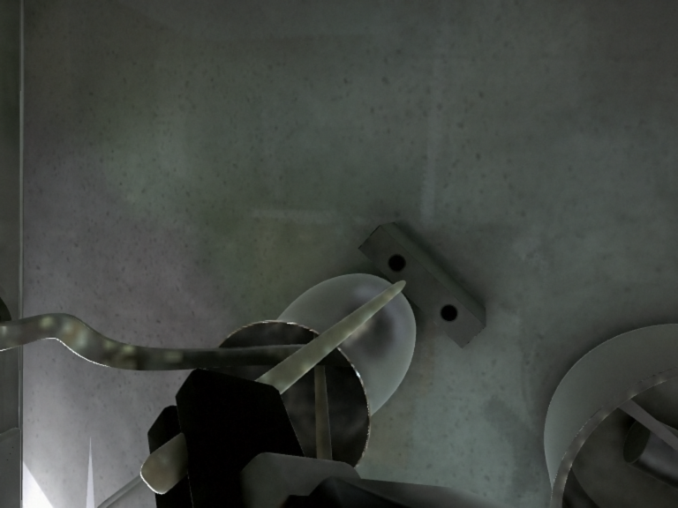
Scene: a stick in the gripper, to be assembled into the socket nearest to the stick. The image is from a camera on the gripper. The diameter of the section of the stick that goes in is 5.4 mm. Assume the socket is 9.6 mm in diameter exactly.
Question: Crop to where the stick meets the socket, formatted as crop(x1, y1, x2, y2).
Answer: crop(350, 230, 450, 330)
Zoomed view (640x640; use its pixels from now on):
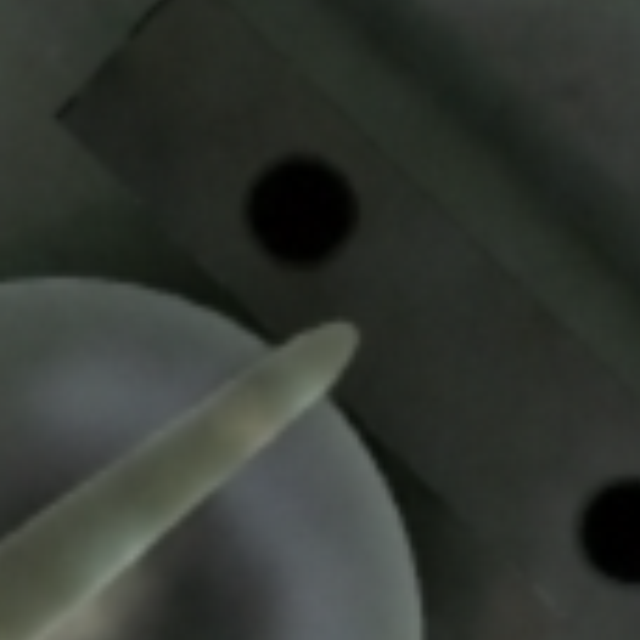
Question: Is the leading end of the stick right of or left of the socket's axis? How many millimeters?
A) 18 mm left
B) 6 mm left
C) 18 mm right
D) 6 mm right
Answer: D
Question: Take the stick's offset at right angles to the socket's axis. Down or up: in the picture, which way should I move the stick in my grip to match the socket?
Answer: up
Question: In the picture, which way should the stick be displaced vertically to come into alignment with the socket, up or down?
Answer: Up
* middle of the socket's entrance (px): (299, 212)
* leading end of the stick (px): (346, 335)
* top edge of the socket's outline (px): (300, 161)
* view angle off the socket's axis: 12 degrees
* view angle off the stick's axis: 13 degrees
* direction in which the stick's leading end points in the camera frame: [0.30, -0.09, 0.95]
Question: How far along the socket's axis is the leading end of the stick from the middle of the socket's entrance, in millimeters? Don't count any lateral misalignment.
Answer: Unclear when looking along the axis: about 0 to 20 mm. A side view would help.
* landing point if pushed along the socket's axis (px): (361, 319)
